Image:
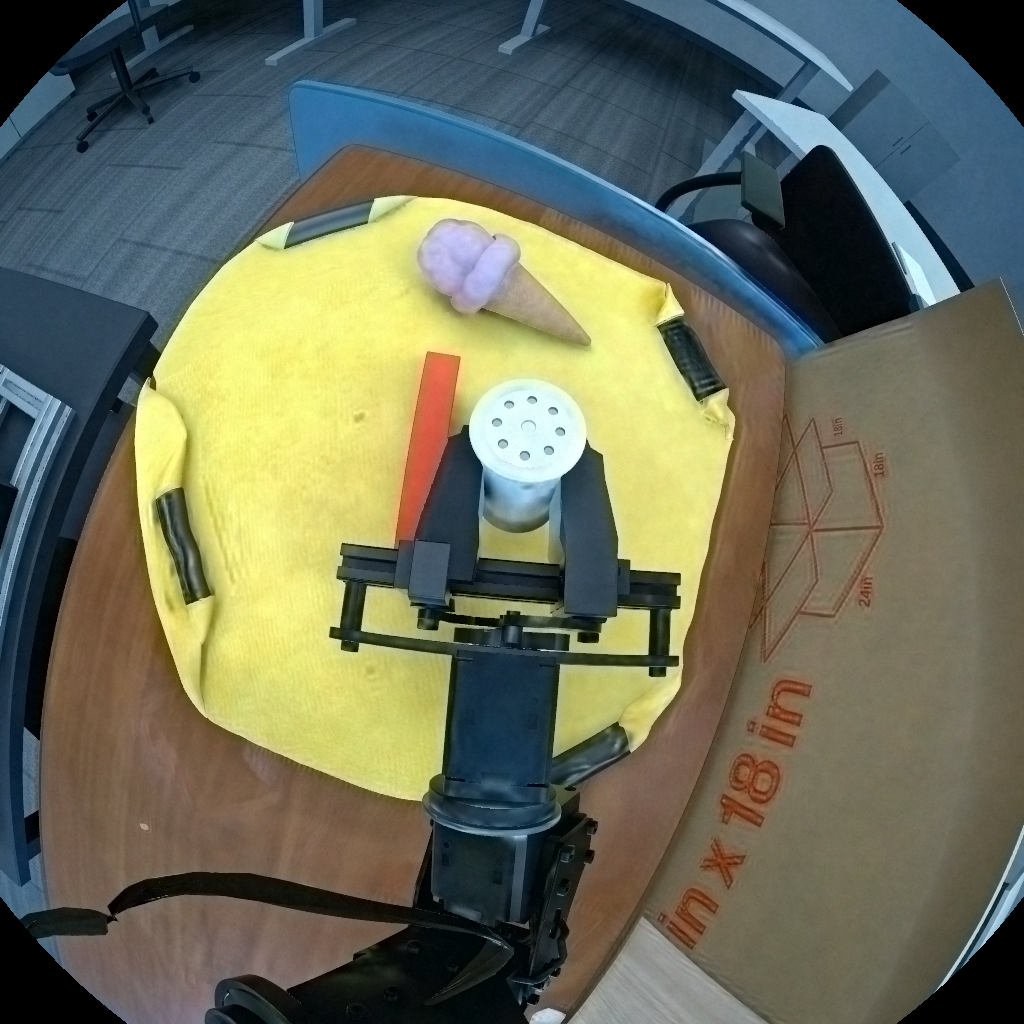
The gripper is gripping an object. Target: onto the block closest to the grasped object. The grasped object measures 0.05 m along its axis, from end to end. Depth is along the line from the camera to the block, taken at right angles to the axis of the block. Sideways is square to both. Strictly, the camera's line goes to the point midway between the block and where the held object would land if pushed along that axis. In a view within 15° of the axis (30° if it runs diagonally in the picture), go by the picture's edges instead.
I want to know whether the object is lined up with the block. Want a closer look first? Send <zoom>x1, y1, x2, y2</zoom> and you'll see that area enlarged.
<zoom>240, 210, 760, 730</zoom>
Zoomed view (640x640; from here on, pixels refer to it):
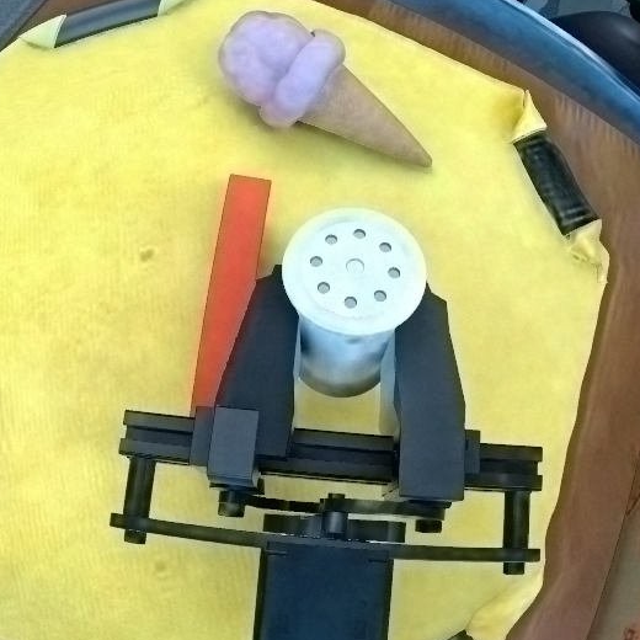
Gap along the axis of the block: 3.3 mm
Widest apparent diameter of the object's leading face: 104 px
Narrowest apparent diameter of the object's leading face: 98 px
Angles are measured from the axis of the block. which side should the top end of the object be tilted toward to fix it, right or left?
right
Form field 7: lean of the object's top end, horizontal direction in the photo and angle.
Left, 12.4°
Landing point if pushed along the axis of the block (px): [338, 350]
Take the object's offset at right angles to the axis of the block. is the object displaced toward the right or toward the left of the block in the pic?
toward the right
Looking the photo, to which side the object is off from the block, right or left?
Right
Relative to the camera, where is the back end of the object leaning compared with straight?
Away from the camera
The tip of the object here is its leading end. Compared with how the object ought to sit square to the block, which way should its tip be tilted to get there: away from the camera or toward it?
Away from the camera
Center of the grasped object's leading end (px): [341, 347]
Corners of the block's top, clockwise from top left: [229, 172], [272, 179], [233, 462], [183, 456]
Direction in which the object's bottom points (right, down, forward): [-0.05, 0.29, 0.96]
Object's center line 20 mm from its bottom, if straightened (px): [360, 331]
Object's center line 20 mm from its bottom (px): [345, 321]
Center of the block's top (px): [228, 306]
